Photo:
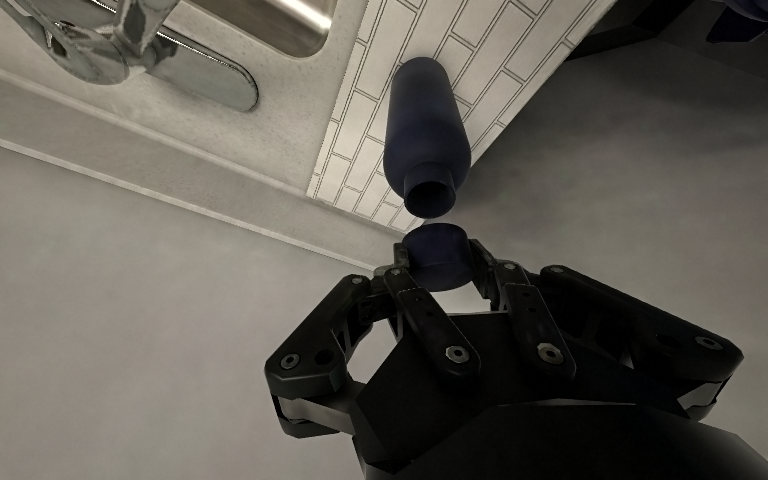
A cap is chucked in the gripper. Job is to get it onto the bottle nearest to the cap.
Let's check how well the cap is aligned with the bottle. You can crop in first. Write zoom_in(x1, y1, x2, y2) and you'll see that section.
zoom_in(340, 150, 510, 320)
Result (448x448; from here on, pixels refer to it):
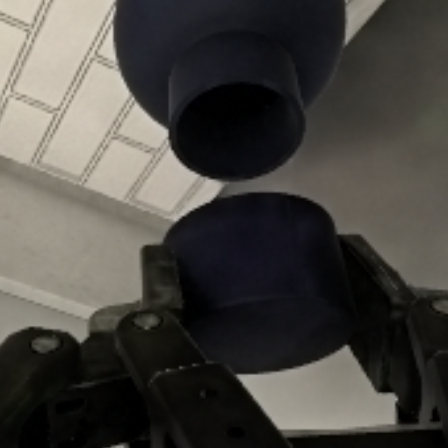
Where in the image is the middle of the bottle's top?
(235, 132)
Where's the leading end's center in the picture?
(246, 240)
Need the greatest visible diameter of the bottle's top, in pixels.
137
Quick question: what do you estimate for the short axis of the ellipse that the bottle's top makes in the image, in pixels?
104
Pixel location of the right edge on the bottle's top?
(305, 124)
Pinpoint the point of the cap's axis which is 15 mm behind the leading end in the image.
(255, 293)
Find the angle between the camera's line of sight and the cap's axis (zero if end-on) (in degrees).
59
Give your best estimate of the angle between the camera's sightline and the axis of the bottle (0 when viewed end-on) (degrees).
40
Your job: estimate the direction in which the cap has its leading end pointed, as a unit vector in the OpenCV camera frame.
[-0.04, -0.84, 0.54]
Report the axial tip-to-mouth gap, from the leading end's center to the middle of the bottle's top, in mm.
31.7
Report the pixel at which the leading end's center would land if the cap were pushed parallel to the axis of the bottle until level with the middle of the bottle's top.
(238, 155)
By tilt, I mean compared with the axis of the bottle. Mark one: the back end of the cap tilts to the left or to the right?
right
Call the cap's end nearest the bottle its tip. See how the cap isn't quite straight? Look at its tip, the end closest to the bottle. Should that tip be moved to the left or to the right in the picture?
Right
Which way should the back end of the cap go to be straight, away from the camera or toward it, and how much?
Toward the camera, 10 degrees.
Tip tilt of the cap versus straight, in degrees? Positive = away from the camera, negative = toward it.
-10°
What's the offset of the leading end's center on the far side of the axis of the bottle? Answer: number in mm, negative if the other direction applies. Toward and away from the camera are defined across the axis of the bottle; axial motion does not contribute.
+8.2
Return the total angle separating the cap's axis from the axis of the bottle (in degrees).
10
